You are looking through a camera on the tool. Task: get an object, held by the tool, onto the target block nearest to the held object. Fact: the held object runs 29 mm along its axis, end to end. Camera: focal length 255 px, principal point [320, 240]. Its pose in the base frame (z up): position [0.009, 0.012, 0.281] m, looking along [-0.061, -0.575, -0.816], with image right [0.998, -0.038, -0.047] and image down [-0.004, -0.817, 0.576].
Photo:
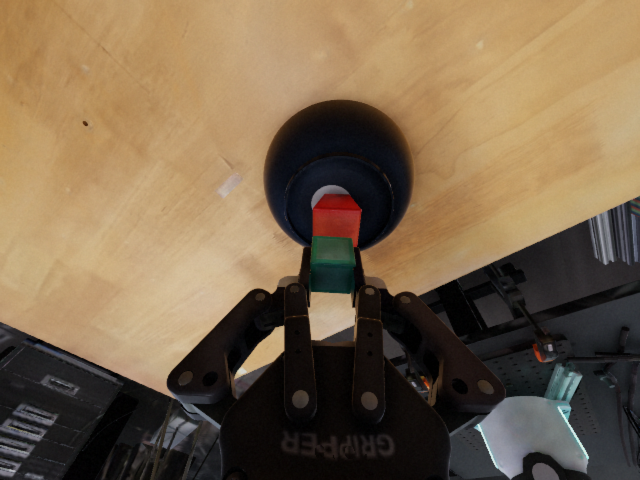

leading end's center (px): [331, 250]
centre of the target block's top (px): [335, 229]
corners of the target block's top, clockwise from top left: [312, 208], [361, 210], [357, 247], [312, 246]
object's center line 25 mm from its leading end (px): [331, 274]
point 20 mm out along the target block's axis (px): [336, 242]
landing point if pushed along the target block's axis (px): [331, 226]
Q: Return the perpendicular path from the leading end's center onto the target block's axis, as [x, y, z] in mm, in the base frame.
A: [3.7, -2.7, 0.0]
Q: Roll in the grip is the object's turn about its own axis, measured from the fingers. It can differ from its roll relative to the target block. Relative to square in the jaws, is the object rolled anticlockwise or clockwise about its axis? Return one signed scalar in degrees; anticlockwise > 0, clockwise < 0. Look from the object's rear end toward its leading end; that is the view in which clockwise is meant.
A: -3
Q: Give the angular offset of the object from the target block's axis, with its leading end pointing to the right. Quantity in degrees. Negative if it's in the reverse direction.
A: -1
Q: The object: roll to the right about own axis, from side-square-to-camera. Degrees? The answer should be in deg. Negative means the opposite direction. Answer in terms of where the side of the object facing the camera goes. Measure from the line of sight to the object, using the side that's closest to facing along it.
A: +5
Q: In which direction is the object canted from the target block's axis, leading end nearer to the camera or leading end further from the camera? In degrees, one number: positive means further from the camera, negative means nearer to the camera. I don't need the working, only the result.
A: -1
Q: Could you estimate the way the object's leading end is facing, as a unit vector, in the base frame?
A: [-0.02, 0.02, -1.00]
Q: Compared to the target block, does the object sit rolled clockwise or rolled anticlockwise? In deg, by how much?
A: clockwise, 2°
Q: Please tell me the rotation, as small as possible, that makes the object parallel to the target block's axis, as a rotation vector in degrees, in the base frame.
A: [-1, -1, 0]
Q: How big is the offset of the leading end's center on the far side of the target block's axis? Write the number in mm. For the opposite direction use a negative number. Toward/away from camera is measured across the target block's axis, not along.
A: -2.7
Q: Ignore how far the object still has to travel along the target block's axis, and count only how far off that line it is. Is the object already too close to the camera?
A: Yes
